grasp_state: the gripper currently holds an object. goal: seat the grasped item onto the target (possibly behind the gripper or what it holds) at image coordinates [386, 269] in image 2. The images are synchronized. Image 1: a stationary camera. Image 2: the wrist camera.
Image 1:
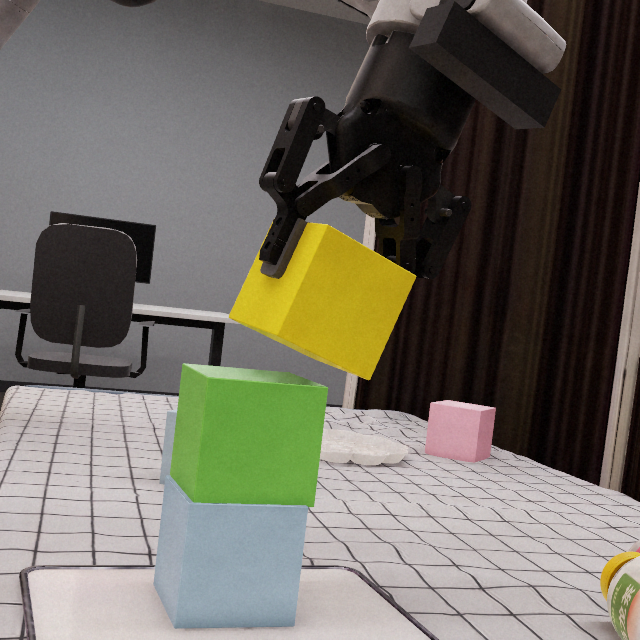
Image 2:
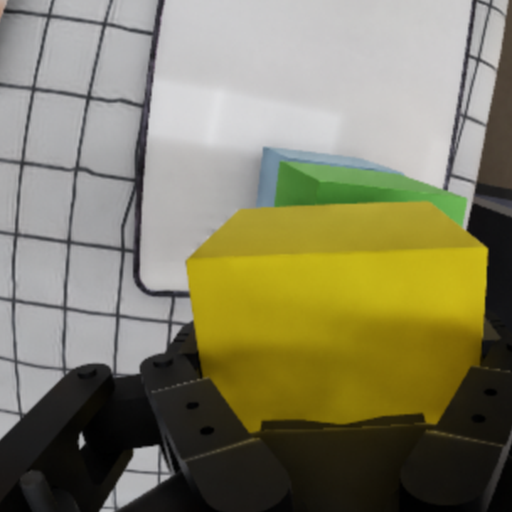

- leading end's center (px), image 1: (296, 348)
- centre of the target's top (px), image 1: (252, 374)
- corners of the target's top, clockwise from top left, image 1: (181, 362), (290, 371), (329, 386), (207, 377)
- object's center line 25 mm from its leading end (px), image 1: (313, 311)
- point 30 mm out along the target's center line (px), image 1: (258, 324)
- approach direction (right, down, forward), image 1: [-0.11, 0.99, 0.03]
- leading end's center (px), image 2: (338, 295)
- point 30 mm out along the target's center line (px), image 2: (419, 294)
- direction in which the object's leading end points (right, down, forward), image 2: [-0.04, -0.27, 0.96]
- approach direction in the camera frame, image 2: [-0.36, -0.30, 0.88]
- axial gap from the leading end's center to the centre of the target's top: 17 mm
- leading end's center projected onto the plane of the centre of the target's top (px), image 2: (323, 279)
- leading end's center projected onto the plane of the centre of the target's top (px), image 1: (293, 376)
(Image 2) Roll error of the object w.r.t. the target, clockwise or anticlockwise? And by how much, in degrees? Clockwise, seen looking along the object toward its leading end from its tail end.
10 degrees anticlockwise
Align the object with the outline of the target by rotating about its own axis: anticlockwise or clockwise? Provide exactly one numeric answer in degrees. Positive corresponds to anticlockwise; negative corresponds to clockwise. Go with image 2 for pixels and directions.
-10
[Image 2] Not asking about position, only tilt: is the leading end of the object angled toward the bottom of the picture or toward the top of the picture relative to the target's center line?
down
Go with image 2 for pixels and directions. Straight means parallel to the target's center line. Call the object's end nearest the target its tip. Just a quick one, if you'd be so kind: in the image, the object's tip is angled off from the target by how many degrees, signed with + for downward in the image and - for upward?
+3°
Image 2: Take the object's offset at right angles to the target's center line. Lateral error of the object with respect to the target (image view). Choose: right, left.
Left
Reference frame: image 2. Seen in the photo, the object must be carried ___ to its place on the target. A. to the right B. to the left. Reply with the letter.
A
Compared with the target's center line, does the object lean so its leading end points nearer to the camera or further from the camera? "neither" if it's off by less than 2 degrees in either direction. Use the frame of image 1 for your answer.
nearer
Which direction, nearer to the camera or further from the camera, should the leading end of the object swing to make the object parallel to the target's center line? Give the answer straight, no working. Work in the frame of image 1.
further
